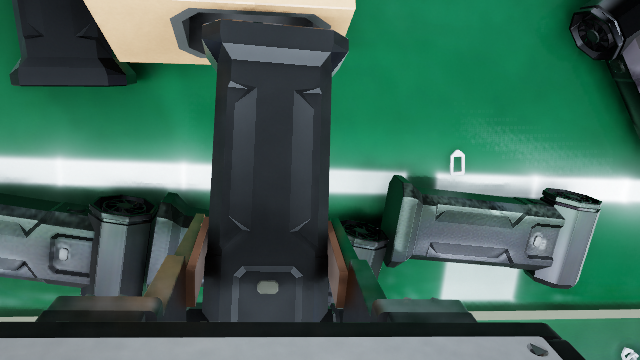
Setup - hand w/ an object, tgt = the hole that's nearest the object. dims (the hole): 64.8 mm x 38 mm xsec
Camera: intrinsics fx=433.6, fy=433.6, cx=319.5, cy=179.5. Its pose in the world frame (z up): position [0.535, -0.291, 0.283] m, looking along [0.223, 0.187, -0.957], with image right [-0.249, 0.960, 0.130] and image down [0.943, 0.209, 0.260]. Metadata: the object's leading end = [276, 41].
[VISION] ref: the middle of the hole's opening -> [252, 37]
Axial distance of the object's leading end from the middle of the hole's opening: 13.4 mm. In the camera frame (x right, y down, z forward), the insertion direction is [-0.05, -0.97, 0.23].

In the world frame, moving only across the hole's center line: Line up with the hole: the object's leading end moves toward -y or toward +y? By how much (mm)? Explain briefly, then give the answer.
Move to the right ≈ -10.9 mm, along [-0.24, 0.97, 0.01]
Move away from the viewer ≈ 19.2 mm, along [0.46, 0.12, -0.88]
y: -10.9 × 0.97 + 19.2 × 0.12 = -8.3 mm
Answer: 8.3 mm -y

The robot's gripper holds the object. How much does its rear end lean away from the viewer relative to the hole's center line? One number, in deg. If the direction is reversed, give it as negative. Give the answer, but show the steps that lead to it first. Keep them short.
Leading end at [276, 41]
50 mm back along its center line: [271, 150]
If it were straight, that would be at [278, 147]
The difference has a component of 4.5 px away from the viewer
At about 0.7 px/mm, that's 4.5 / 0.7 = 6.4 mm
Its rear end leans asin(6.4 / 50) = 7° that way, so its leading end points toward the viewer
Answer: 7

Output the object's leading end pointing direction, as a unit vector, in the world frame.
[-0.92, -0.16, -0.36]

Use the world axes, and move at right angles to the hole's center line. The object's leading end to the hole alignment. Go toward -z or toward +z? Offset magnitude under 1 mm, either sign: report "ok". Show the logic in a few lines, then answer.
Move to the right ≈ -10.9 mm, along [-0.24, 0.97, 0.01]
Move away from the viewer ≈ 19.2 mm, along [0.46, 0.12, -0.88]
z: -10.9 × 0.01 + 19.2 × -0.88 = -17.0 mm
Answer: -z

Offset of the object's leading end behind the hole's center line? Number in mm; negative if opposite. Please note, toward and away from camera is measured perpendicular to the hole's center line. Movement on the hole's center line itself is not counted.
-19.2

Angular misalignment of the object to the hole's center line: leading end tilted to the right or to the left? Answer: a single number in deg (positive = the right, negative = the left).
3

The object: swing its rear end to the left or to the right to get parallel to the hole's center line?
Right

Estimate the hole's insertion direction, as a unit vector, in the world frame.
[-0.85, -0.20, -0.48]

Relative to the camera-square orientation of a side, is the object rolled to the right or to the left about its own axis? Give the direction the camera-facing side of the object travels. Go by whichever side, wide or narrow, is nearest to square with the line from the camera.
Right
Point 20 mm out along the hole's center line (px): [253, 74]
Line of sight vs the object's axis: 66°
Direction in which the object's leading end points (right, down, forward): [0.03, -0.99, 0.11]
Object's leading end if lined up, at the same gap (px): [253, 62]
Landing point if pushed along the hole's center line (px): [275, 15]
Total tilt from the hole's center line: 8°
